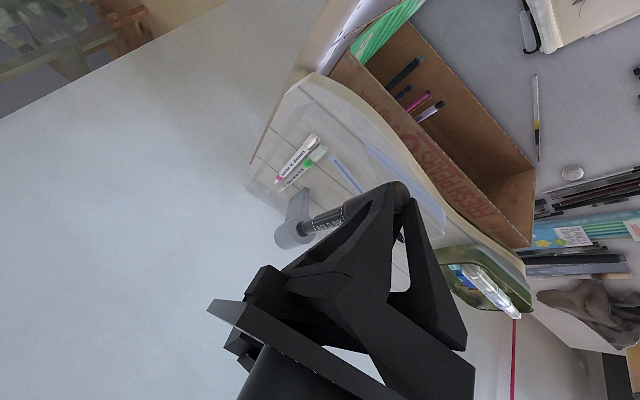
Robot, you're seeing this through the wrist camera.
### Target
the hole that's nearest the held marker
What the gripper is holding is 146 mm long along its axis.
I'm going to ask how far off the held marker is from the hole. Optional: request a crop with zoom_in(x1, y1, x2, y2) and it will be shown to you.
zoom_in(270, 180, 370, 280)
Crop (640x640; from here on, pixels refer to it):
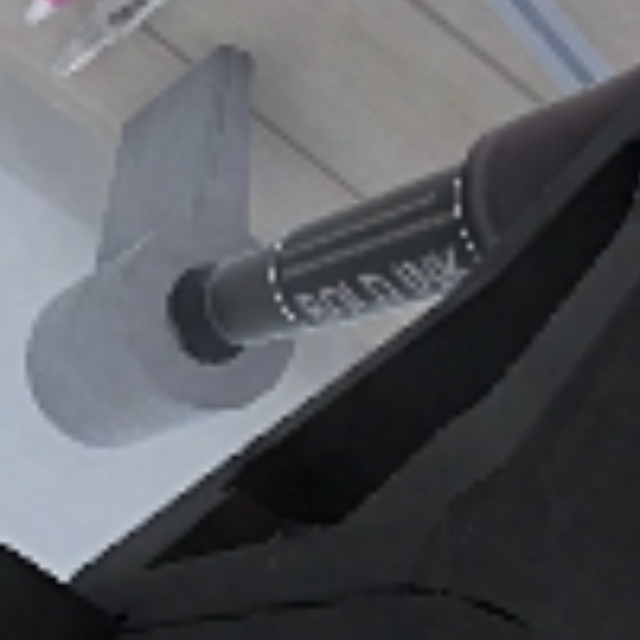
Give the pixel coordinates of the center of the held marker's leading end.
(235, 302)
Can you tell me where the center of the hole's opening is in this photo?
(211, 313)
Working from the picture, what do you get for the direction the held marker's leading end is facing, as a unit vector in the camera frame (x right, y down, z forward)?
[-0.43, 0.23, 0.87]
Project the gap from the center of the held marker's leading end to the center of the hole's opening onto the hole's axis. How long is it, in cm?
Hard to tell at this size: probably 0.00 to 2.90 cm. A closer look would settle it.
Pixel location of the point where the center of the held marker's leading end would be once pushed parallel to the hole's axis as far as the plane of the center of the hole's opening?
(197, 320)
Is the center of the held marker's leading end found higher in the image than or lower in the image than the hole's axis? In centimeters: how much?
0.01 cm lower
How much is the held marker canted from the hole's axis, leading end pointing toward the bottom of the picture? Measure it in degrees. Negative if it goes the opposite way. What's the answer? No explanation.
-2
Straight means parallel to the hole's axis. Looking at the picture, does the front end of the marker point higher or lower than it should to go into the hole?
higher
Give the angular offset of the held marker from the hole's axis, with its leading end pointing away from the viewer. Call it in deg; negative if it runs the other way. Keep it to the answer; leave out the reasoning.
4
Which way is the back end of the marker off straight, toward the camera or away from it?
Toward the camera, by 4°.
